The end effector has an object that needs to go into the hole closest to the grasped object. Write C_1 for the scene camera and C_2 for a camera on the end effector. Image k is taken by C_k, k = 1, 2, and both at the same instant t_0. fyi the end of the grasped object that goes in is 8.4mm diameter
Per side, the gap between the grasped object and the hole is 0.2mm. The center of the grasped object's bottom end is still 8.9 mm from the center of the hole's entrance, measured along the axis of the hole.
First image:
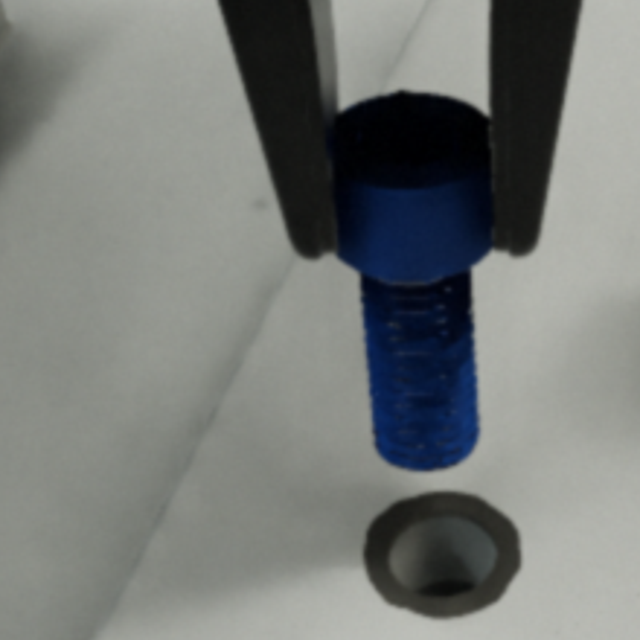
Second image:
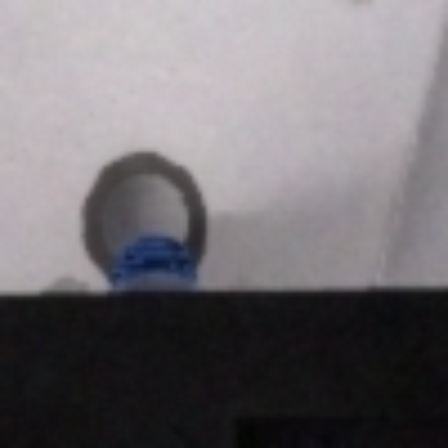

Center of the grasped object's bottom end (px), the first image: (427, 442)
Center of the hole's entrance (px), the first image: (442, 552)
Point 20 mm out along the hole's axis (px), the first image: (426, 393)
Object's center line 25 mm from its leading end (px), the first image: (413, 175)
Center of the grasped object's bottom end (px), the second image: (153, 281)
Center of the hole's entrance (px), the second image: (144, 222)
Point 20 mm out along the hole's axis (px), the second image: (151, 238)
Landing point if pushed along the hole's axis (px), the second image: (150, 272)
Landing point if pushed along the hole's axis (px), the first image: (434, 510)
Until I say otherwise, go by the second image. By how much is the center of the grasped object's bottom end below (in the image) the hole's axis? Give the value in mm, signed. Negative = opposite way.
4.4
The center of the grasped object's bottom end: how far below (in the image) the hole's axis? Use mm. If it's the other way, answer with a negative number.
4.4
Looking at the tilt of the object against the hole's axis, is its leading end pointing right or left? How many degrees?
Right, 1.3°
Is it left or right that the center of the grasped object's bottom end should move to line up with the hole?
Left
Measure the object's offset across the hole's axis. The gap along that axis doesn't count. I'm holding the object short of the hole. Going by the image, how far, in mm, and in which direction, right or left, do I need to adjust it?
0.7 mm, left
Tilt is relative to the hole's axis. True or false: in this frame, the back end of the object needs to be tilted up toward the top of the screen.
True
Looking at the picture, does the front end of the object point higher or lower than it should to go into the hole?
higher
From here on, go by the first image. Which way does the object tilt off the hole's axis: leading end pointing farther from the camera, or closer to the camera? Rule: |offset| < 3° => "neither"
Closer
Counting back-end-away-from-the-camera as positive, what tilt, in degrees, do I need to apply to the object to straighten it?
-10.7 degrees
